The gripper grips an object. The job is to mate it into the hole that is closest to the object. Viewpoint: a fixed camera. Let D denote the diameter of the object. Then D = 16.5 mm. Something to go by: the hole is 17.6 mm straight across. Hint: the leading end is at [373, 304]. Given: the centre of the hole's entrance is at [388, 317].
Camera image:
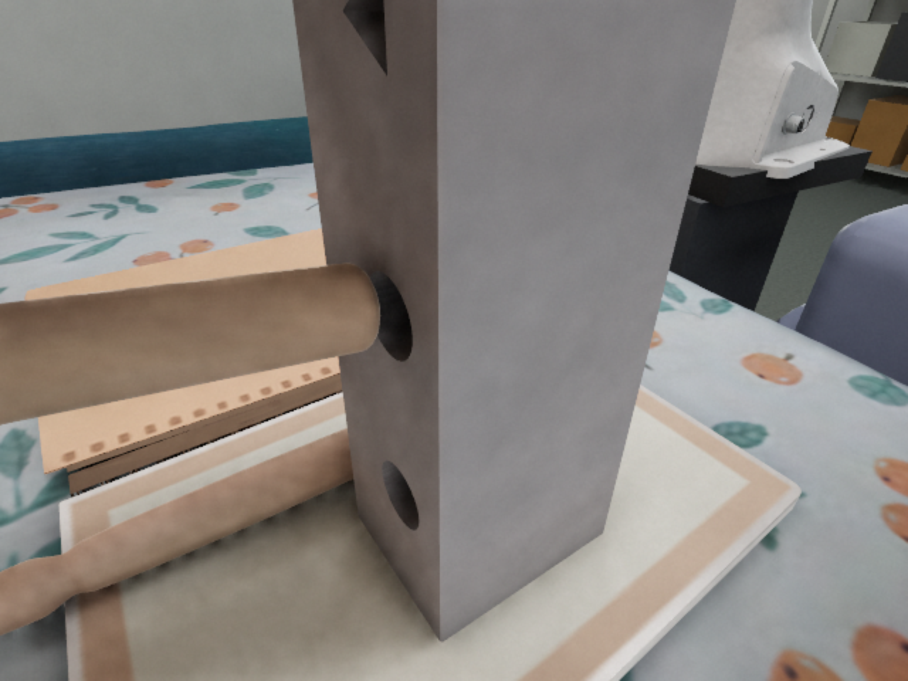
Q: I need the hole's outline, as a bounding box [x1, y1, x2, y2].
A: [367, 271, 412, 361]
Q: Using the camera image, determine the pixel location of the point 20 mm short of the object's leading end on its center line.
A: [264, 321]
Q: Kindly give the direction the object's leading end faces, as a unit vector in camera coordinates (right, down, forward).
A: [0.86, -0.18, 0.48]
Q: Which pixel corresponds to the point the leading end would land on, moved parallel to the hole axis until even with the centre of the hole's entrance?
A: [381, 302]
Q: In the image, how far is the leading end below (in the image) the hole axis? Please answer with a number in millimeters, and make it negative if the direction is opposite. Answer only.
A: -3.1
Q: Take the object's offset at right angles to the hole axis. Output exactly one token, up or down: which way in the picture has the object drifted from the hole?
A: up
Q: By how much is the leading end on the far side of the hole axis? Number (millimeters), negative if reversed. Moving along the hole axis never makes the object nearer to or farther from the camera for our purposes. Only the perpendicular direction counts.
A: +0.9
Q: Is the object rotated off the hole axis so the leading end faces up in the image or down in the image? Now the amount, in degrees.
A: 7° down
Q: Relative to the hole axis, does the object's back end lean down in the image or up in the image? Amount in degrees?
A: 7° up
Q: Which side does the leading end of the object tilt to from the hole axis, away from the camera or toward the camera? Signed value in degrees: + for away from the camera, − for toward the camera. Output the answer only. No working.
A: -1
